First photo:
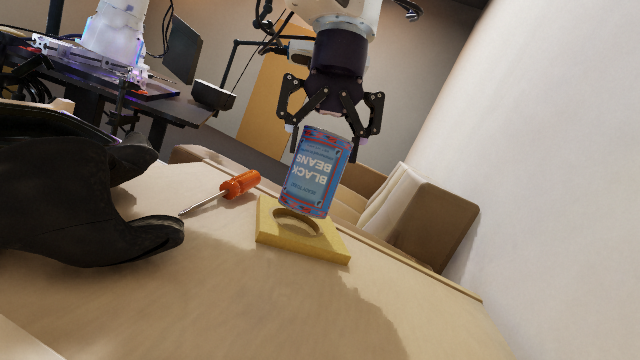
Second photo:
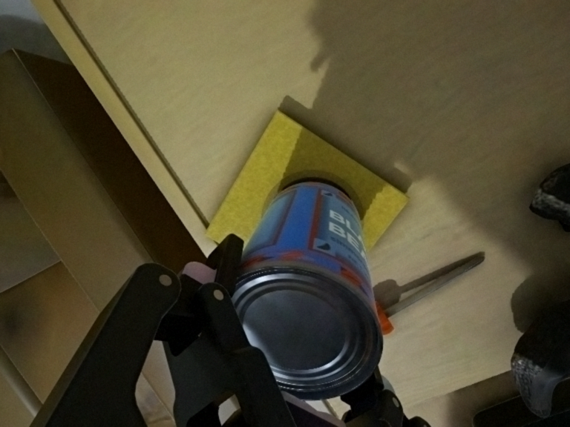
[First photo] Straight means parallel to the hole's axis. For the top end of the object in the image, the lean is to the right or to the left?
left
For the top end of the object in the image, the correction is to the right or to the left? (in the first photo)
right
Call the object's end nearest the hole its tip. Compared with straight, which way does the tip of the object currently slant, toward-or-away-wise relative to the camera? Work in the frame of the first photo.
Toward the camera
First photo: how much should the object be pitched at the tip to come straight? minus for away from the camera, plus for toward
-9.2°
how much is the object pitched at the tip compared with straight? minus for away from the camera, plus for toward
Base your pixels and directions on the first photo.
+9.2°
